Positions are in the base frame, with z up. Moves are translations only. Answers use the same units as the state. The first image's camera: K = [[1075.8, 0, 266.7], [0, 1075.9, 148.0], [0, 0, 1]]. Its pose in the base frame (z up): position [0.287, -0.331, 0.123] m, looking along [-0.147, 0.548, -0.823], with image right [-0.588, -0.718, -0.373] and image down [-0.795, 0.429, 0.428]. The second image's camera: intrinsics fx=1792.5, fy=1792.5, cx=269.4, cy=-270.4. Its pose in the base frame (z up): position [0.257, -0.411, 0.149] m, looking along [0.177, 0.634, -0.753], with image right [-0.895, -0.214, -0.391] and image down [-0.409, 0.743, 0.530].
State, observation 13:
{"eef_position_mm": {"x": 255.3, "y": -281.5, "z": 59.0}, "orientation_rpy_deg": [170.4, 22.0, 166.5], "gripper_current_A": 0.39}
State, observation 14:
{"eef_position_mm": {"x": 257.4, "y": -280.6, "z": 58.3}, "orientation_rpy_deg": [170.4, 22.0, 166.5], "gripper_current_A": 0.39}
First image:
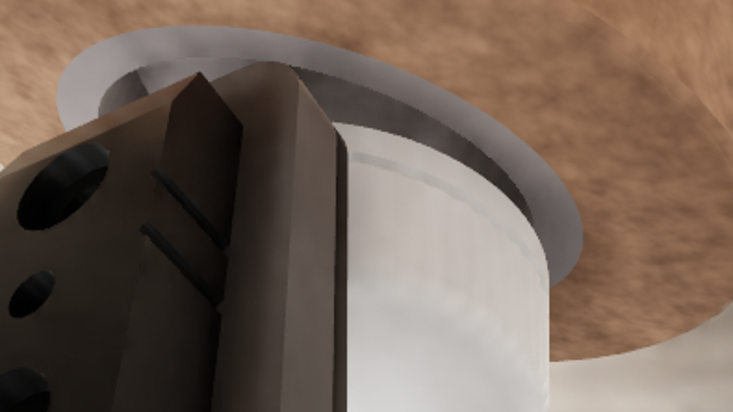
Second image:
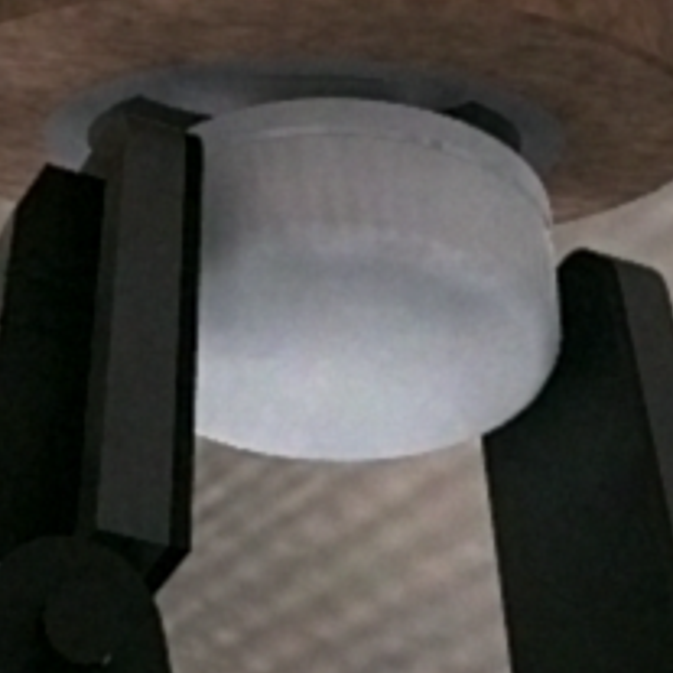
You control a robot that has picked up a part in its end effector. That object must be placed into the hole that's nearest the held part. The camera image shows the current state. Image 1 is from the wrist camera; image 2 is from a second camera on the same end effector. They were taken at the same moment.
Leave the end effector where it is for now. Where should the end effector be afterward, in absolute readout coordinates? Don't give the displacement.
{"x": 257.4, "y": -280.6, "z": 58.3}
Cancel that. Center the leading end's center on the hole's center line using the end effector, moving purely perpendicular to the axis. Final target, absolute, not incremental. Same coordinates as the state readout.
{"x": 259.9, "y": -279.0, "z": 58.9}
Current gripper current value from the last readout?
0.39 A
